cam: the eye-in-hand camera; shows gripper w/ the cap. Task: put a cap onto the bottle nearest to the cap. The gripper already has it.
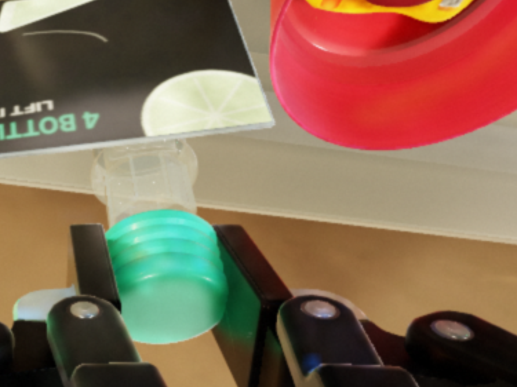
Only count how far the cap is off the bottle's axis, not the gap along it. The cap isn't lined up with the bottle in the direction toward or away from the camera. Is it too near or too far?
Too near
